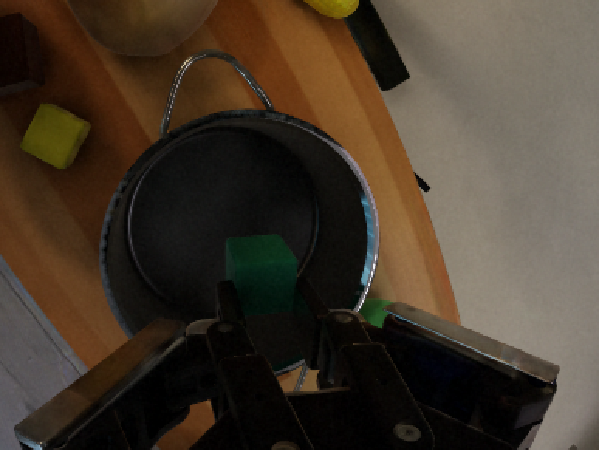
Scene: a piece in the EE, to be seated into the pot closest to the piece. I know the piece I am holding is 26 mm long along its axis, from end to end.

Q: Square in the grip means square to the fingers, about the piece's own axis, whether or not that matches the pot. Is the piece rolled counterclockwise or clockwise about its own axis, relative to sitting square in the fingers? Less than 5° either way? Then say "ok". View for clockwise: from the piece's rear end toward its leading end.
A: ok
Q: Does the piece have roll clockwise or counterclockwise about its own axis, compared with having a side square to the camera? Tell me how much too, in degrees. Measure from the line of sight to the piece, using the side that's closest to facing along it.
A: 25° clockwise
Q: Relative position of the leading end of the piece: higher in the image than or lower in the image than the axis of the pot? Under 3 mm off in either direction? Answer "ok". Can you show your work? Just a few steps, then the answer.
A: Leading end at (252, 259), pot at (249, 260)
Gap along the axis ≈ 1.9 mm
Pushed straight in, it lands at (251, 258)
Its miss has a component of 1.9 px toward the top of the picture
Scale that way ≈ 2.18 px/mm
Offset = 1.9 / 2.18 = 0.9 mm
Answer: ok
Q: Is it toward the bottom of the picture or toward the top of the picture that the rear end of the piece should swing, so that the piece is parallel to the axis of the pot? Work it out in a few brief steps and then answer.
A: Leading end at (252, 259)
20 mm back along its center line: (263, 282)
If it were straight, that would be at (264, 275)
The difference has a component of 7.0 px toward the bottom of the picture
At about 2.4 px/mm, that's 7.0 / 2.4 = 2.9 mm
Its rear end leans asin(2.9 / 20) = 8° that way, so its leading end points toward the top of the picture
Answer: Up
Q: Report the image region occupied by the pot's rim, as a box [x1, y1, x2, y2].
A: [108, 118, 372, 378]
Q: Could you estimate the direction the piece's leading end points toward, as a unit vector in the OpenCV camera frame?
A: [-0.11, -0.40, 0.91]
